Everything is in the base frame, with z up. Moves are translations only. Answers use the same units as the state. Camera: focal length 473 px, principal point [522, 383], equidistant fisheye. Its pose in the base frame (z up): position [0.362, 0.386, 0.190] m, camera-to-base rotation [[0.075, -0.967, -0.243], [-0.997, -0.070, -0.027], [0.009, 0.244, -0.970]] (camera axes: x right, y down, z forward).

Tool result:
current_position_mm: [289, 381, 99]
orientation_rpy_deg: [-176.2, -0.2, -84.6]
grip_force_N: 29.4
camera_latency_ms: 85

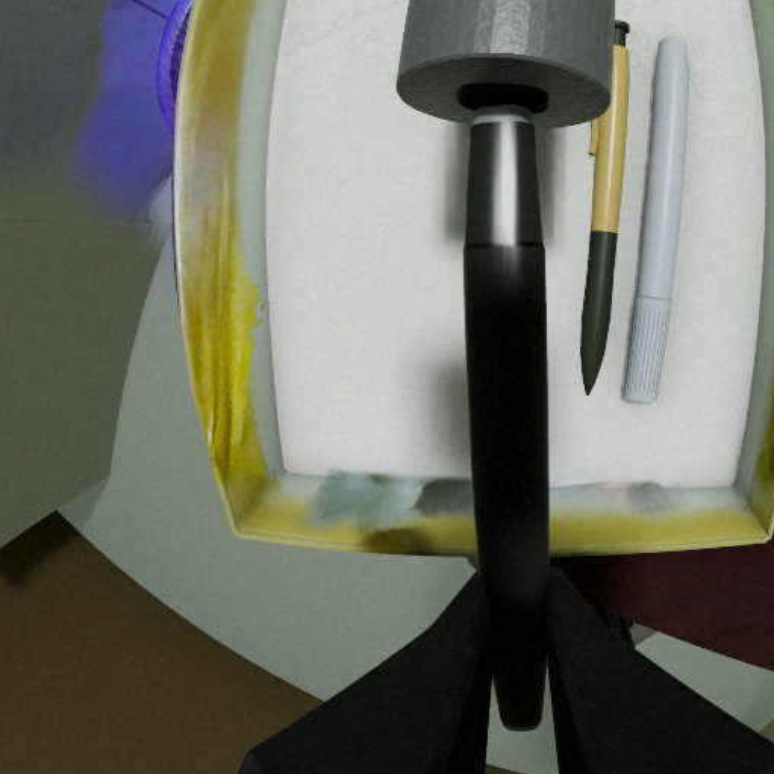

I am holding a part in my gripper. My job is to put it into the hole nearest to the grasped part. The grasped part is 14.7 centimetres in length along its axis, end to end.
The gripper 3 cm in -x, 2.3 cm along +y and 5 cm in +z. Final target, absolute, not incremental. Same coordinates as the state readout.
[259, 404, 149]

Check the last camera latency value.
85 ms
